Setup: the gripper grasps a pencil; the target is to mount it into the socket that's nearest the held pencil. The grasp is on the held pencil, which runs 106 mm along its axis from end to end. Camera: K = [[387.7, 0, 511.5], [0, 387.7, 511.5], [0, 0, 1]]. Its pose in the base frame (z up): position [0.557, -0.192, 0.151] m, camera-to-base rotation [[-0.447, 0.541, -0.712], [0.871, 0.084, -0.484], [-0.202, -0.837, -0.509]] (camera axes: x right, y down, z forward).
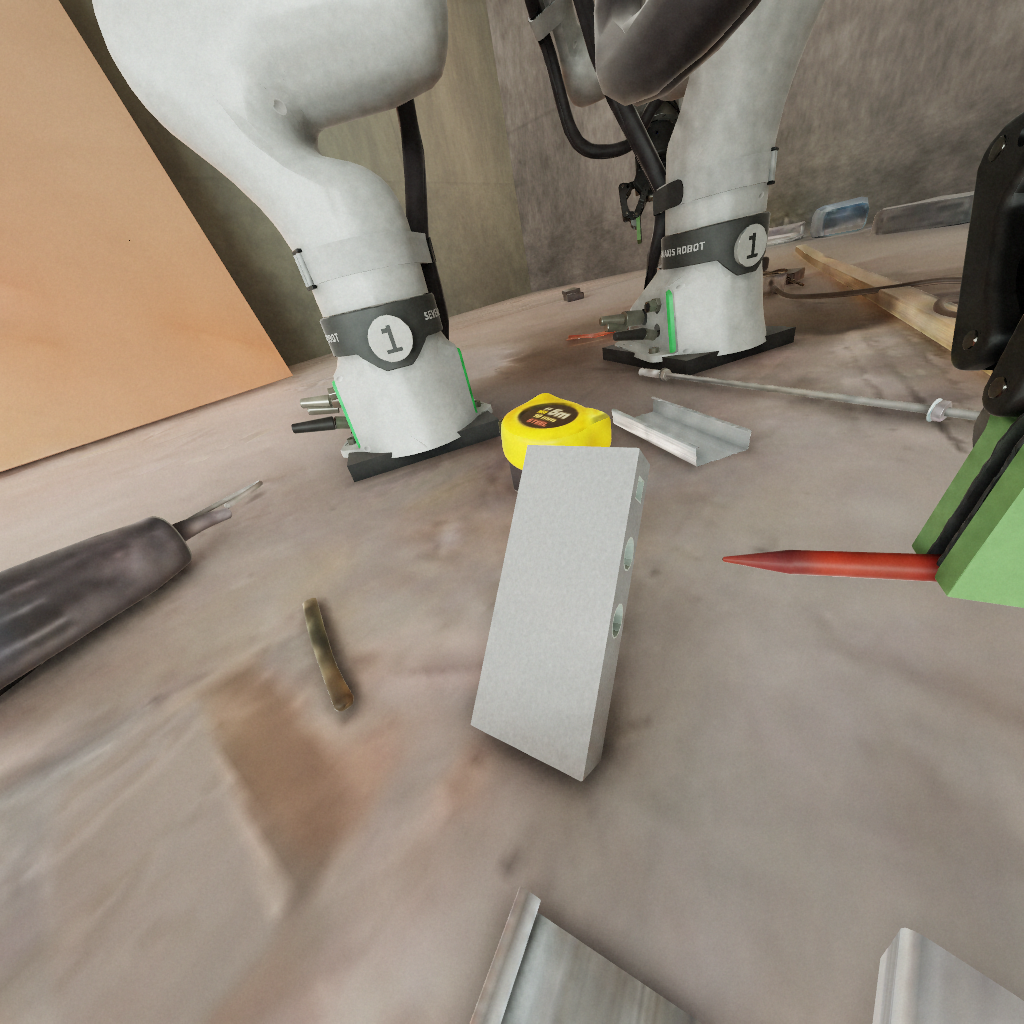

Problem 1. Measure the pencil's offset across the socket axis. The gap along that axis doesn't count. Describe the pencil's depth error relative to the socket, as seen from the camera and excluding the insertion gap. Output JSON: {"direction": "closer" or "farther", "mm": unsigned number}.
{"direction": "closer", "mm": 2.8}

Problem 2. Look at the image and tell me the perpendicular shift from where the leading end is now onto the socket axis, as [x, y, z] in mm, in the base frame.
[0.0, 0.0, -4.4]

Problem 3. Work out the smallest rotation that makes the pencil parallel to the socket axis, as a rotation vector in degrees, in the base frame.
[-3, 0, -9]

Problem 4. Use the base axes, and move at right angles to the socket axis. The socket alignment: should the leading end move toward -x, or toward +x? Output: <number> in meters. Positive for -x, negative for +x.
0.0000

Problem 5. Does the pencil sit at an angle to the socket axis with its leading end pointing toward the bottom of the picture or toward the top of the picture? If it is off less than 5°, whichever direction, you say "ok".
Down

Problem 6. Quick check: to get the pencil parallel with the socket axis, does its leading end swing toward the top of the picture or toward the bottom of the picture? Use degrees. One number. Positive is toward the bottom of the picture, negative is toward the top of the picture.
-8

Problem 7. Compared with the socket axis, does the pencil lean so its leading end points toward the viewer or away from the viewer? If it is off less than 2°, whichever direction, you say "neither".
Toward

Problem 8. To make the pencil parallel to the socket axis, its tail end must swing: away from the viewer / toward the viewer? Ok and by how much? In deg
Toward, 5°

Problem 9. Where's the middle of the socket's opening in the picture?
[628, 554]

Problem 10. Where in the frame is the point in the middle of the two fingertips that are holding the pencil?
[987, 577]

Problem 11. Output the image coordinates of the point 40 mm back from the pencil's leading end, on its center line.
[892, 566]

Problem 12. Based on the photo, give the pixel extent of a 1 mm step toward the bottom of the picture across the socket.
2.8

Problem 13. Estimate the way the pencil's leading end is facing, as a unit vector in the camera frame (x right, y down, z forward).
[-0.90, 0.01, 0.44]

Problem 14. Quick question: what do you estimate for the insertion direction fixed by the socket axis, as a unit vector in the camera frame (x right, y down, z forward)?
[-0.84, -0.11, 0.52]

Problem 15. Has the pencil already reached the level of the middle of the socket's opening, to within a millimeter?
No

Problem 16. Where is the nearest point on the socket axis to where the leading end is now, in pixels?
[720, 569]

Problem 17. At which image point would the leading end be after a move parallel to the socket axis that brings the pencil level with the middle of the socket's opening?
[628, 544]
